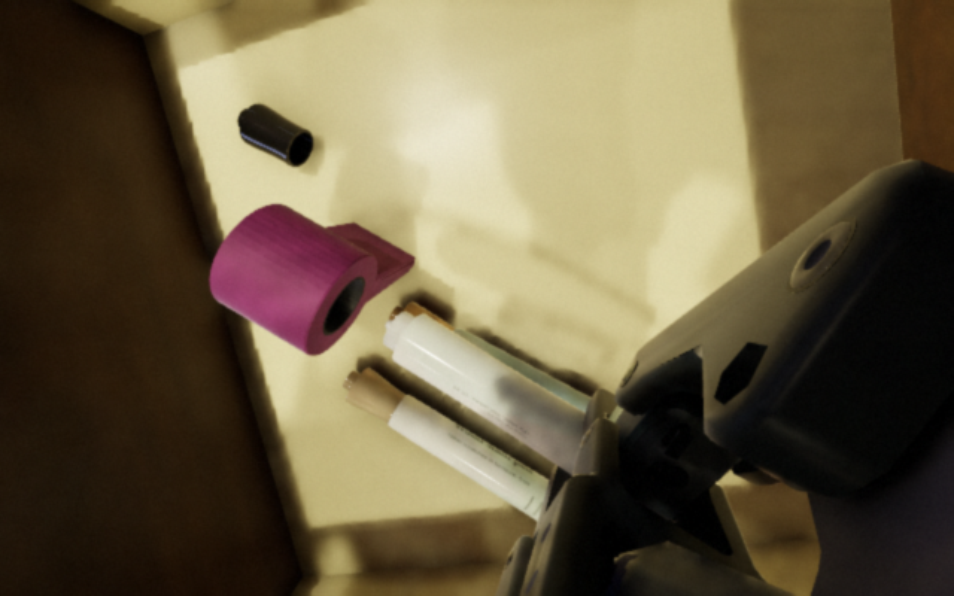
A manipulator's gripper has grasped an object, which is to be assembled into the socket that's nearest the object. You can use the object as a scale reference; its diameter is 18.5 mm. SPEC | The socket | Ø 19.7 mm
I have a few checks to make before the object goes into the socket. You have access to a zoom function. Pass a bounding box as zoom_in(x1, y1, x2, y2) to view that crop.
zoom_in(240, 180, 540, 480)
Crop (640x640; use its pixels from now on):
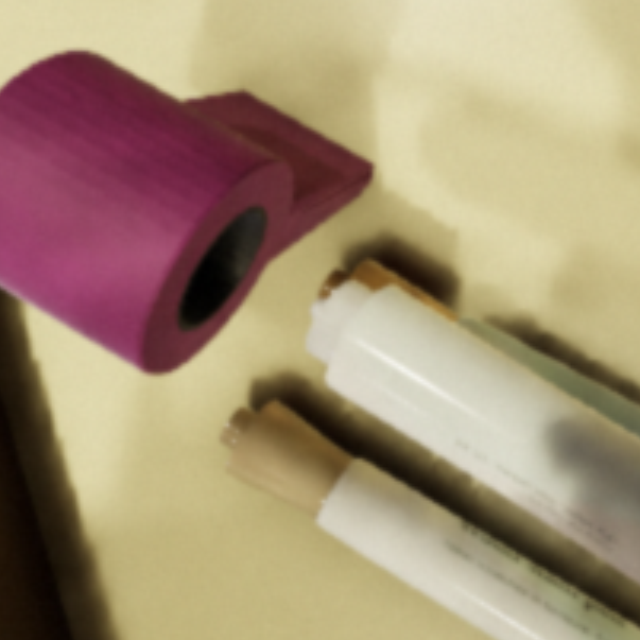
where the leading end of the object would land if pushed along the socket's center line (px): [243, 264]
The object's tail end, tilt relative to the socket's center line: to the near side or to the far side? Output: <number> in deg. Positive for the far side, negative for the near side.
-9
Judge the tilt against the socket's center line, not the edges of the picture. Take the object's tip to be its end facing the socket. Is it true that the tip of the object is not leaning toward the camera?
Yes
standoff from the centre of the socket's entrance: 12.8 mm
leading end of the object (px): [313, 304]
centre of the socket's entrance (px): [224, 268]
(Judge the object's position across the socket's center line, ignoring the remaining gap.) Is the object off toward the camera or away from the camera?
away from the camera
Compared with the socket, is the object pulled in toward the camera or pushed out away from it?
Pushed out
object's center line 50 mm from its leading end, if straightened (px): [590, 466]
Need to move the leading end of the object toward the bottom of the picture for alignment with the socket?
yes
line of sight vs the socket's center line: 72°
